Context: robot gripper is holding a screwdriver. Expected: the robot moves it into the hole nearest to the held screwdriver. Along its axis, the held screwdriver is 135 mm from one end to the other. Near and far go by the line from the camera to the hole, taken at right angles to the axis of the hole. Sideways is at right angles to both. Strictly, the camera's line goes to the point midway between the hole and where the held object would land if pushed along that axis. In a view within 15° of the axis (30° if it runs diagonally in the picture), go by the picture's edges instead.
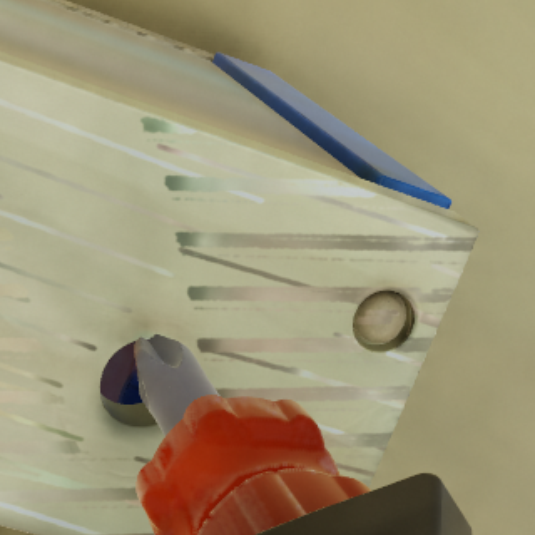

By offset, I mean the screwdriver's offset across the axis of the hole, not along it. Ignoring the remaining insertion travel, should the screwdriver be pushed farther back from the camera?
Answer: Yes.
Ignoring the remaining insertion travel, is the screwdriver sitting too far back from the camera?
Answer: No.
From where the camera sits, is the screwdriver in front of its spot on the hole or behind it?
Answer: in front
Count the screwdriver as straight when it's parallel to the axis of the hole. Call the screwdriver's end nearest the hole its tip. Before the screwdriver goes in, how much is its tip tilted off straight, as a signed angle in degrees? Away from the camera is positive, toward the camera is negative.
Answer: +4°
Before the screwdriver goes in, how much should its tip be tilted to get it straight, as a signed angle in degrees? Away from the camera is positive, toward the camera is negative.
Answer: -4°
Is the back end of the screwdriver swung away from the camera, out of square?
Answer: No
